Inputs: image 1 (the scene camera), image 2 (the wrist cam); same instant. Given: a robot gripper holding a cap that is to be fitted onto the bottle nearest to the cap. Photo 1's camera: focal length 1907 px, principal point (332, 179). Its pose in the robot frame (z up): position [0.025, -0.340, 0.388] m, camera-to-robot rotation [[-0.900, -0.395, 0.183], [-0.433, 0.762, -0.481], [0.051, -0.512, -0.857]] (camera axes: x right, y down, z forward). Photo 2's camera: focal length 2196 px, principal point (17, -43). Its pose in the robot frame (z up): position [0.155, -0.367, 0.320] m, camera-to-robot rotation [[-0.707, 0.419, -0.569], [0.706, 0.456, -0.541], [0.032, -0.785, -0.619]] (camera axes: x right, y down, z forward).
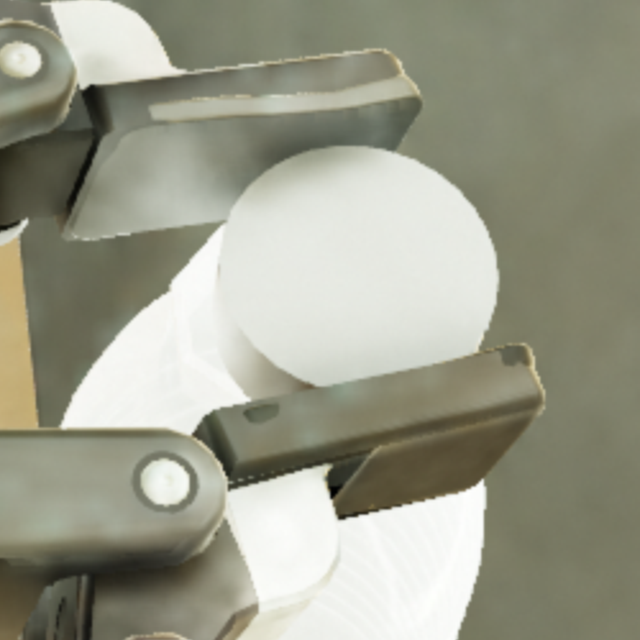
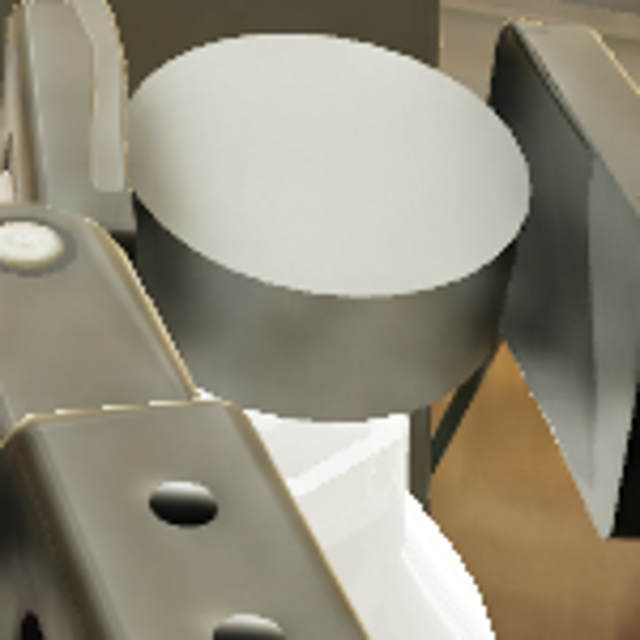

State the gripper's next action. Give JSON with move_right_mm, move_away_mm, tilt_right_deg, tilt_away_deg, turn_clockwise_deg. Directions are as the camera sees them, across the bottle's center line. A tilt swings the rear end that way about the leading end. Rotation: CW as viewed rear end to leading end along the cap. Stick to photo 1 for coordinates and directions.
{"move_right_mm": -7.5, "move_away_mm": 1.5, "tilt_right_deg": -4, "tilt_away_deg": 0, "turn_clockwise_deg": 0}
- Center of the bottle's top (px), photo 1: (278, 308)
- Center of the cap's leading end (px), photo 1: (344, 316)
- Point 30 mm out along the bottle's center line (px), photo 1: (286, 169)
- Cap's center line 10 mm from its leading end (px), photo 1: (357, 274)
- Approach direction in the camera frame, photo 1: [-0.05, 0.51, 0.86]
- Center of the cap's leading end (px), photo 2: (301, 278)
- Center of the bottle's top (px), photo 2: (247, 362)
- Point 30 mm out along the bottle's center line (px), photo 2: (291, 53)
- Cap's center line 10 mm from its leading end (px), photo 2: (319, 175)
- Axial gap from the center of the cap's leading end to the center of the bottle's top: 2.4 mm
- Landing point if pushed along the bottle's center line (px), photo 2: (297, 300)
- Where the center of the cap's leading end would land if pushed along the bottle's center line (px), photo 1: (343, 326)
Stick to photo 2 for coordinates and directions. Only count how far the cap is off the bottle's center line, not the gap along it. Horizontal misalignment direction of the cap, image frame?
right
